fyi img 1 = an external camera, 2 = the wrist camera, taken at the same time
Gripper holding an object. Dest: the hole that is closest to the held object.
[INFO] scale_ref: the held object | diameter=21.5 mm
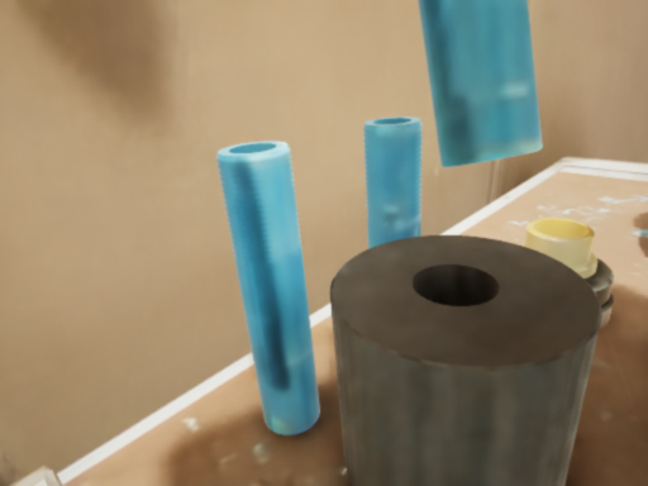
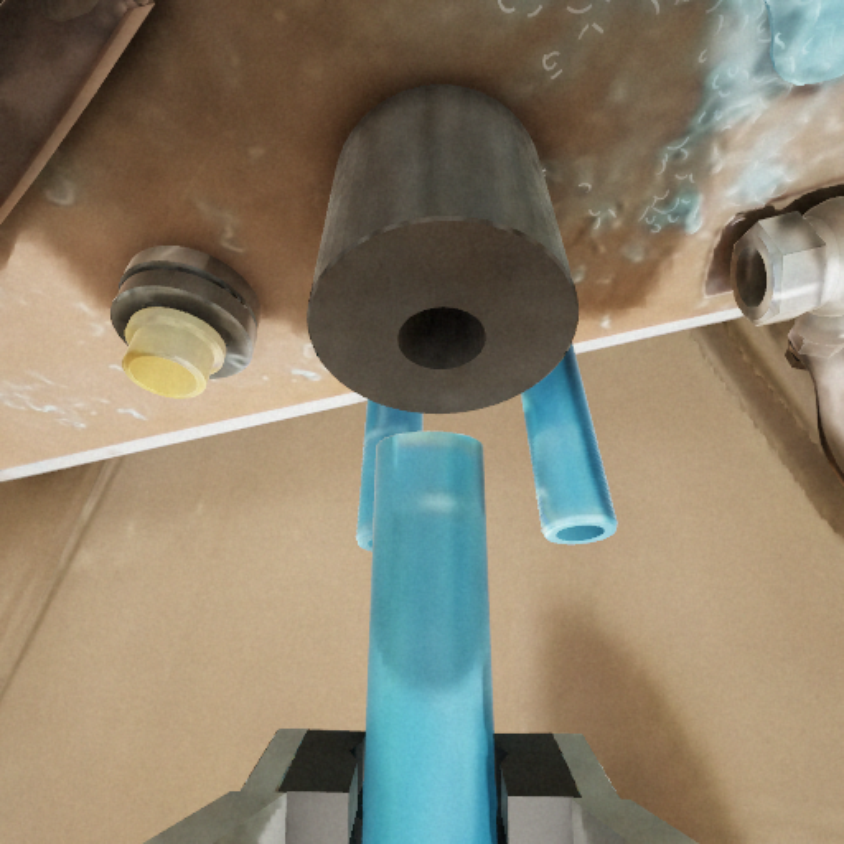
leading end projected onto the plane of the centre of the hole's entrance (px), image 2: (428, 324)
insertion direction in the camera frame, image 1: [0.08, 0.91, 0.40]
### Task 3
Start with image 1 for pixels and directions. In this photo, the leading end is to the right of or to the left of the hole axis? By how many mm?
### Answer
6.4 mm right
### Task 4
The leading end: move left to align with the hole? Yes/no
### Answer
yes
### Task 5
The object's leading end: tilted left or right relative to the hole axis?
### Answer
right
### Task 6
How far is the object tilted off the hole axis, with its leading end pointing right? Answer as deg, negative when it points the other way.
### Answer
10.5
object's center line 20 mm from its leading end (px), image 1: (478, 68)
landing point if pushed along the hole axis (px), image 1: (479, 288)
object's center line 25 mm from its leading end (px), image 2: (429, 576)
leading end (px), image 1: (489, 158)
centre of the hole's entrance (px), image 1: (454, 283)
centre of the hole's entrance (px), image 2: (441, 340)
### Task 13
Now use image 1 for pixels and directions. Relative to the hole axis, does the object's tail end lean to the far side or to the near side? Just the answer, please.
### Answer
far side
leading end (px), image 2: (429, 445)
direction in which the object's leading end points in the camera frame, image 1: [0.19, 0.97, 0.16]
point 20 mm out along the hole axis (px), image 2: (443, 404)
